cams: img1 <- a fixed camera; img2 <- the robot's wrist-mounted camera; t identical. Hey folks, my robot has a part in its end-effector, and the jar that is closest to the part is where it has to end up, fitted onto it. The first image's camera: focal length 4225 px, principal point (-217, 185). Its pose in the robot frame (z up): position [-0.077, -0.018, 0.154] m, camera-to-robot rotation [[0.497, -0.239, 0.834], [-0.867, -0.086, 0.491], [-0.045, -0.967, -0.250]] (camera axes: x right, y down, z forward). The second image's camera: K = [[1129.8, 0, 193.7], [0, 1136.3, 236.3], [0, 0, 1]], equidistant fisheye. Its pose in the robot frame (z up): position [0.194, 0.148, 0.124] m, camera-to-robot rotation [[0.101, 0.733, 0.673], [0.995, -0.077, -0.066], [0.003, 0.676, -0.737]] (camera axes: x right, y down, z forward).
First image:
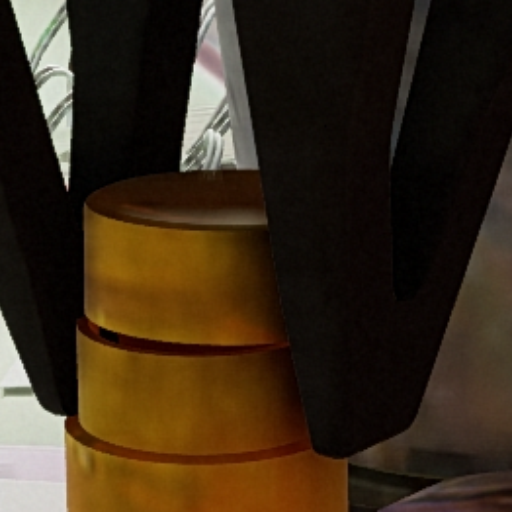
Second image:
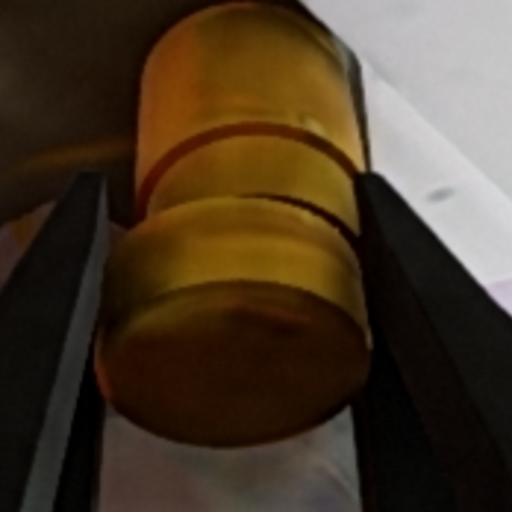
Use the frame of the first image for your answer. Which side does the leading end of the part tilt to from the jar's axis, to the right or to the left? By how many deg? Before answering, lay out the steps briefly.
Leading end at (232, 309)
10 mm back along its center line: (232, 208)
If it were straight, that would be at (230, 209)
The difference has a component of 1.5 px to the right
At about 10.49 px/mm, that's 1.5 / 10.49 = 0.1 mm
Its back end leans asin(0.1 / 10) = 1° that way, so its leading end points to the left
Answer: left, 1 deg

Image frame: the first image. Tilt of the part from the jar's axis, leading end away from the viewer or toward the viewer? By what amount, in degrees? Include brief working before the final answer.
If it were straight, the part would be seen about 74° from end-on
It's seen about 77° from end-on
Its back end leans 77 - 74 = 3° away from the viewer, so its leading end points toward the viewer
Answer: toward, 3 deg

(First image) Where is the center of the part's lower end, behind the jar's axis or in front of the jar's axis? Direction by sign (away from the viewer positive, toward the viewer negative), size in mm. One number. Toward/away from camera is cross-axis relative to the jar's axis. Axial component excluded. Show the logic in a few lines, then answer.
The first image: leading end at (232, 309), jar at (202, 319)
The second image: leading end at (230, 292), jar at (256, 280)
Let g be the gap along the axis, d the offset away from the first image's camera, and s the offset to the right in the first image
s ≈ 2.9 mm
In the first image it looks 0.9 mm out along the axis: 0.96 g + 0.28 d = 0.9
In the second image it looks -3.0 mm across the axis (right is positive): 0.43 d - 0.9 s = -3.0
Solving: g = 1.2 mm, d = -0.9 mm
Answer: -0.9
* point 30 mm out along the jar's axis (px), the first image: (196, 16)
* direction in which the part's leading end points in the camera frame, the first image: [0.03, 0.98, 0.20]
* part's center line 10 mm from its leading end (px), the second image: (233, 366)
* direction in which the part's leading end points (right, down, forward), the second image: [-0.02, -0.71, 0.70]
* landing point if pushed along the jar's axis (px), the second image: (229, 284)
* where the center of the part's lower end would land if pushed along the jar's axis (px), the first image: (232, 321)
